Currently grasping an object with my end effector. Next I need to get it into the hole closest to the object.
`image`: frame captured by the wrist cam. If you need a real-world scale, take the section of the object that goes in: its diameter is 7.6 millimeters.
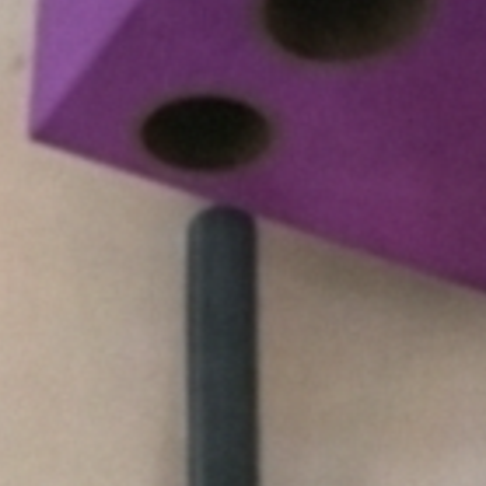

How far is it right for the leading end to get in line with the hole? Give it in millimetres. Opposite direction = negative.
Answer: -1.9
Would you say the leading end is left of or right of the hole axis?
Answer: right
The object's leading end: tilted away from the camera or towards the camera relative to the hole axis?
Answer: towards
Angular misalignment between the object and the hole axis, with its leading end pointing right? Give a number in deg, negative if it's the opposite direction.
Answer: -4
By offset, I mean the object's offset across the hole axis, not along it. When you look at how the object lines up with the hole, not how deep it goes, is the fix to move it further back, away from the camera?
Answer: Yes
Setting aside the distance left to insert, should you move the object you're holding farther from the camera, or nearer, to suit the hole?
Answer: Farther
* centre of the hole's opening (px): (205, 136)
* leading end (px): (220, 206)
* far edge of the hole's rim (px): (204, 172)
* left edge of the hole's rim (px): (140, 134)
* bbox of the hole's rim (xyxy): [140, 96, 271, 171]
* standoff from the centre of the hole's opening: 8.9 mm
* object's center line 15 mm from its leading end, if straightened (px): (211, 358)
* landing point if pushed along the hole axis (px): (225, 118)
